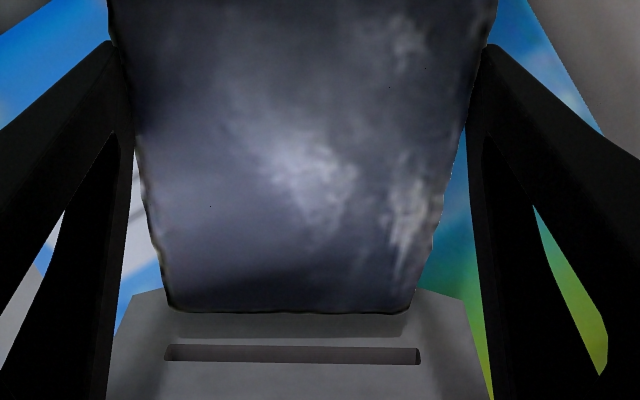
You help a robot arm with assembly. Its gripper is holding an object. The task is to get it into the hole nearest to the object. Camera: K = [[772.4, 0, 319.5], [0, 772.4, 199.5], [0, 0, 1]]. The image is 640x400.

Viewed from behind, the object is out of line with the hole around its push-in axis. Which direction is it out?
Counterclockwise
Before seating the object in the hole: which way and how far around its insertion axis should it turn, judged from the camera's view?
clockwise 3°
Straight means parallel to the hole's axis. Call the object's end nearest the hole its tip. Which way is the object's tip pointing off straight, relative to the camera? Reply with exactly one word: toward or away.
away
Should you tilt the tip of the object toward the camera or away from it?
toward
